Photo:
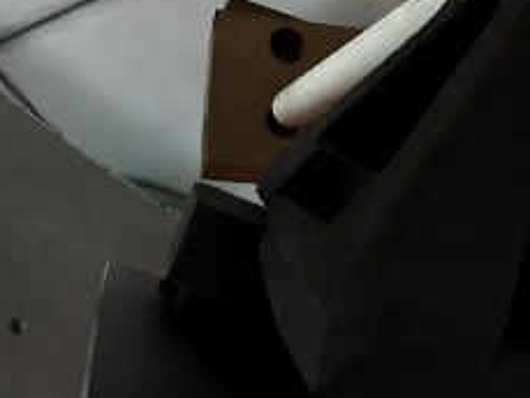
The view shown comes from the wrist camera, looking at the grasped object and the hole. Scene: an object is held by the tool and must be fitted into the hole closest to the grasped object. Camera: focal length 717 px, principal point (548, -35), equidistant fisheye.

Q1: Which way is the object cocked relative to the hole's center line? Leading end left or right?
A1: left
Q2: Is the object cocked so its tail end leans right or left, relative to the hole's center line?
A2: right
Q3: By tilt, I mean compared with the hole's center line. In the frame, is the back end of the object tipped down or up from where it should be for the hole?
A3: down
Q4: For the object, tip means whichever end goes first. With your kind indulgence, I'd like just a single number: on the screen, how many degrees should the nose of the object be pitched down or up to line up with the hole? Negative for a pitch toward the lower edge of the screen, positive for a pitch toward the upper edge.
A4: -6°
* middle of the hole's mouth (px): (285, 119)
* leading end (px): (290, 108)
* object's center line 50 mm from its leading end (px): (331, 83)
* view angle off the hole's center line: 19°
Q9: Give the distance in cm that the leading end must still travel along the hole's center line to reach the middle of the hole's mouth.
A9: Unclear at this size: probably 0.00 to 2.10 cm. A closer look would settle it.
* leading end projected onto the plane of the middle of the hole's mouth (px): (283, 119)
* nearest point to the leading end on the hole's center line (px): (291, 109)
